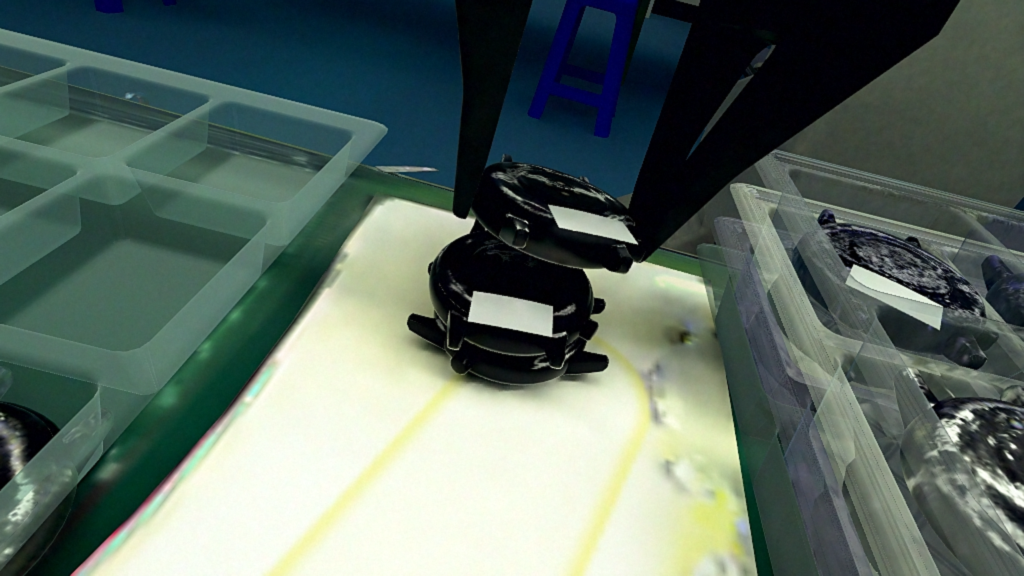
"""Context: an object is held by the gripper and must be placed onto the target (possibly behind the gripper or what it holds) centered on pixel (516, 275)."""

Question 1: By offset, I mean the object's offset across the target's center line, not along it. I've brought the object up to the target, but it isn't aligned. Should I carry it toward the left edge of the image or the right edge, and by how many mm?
The left edge, 4.7 mm
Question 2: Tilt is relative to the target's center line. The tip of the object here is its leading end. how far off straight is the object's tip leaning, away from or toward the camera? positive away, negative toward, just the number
-10°
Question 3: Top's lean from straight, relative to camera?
10° away from the camera.
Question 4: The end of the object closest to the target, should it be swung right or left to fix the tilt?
It should be swung right.
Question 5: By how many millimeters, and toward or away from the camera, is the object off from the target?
11.5 mm away from the camera.
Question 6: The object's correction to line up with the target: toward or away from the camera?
Toward
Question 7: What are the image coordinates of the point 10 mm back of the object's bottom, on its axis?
(560, 195)
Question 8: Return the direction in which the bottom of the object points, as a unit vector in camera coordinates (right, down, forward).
[-0.30, 0.83, 0.47]
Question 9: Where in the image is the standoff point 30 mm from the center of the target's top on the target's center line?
(543, 172)
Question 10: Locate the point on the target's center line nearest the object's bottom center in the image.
(523, 248)
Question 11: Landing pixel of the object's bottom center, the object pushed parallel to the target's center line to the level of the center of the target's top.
(540, 256)
